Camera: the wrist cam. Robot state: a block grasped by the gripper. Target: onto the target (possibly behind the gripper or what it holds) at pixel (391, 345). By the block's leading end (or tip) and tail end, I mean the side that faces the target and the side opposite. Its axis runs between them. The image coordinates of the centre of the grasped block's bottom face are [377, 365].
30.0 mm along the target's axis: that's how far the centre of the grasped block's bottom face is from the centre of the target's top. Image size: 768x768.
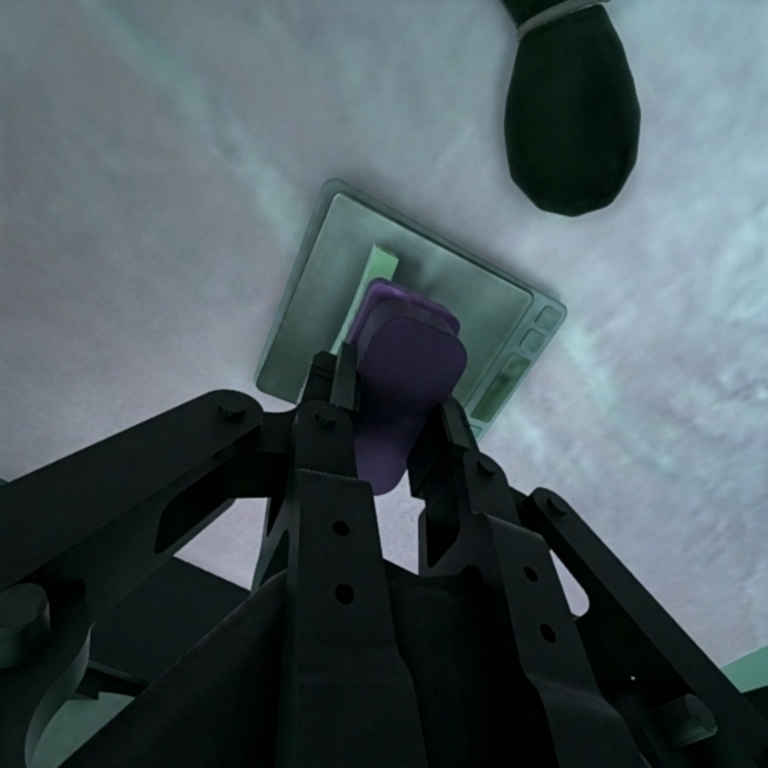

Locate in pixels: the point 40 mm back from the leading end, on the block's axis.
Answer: [385, 417]
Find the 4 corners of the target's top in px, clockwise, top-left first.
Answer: [330, 183], [540, 296], [433, 458], [252, 392]
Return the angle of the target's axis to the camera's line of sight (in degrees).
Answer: 21 deg
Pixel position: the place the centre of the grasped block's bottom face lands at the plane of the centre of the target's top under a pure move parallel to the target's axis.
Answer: [374, 339]
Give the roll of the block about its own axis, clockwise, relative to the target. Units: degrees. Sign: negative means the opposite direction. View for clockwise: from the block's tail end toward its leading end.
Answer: -1
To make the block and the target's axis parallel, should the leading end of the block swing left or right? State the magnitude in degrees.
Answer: right, 1 deg
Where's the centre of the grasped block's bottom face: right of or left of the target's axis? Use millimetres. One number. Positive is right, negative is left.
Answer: -7.1
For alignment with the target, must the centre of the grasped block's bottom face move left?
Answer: no
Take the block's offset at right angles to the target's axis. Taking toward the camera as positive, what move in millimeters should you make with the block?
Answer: -4.6 mm
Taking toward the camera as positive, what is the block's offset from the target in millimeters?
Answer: 4.6 mm
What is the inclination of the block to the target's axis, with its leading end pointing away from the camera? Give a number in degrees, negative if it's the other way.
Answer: 1
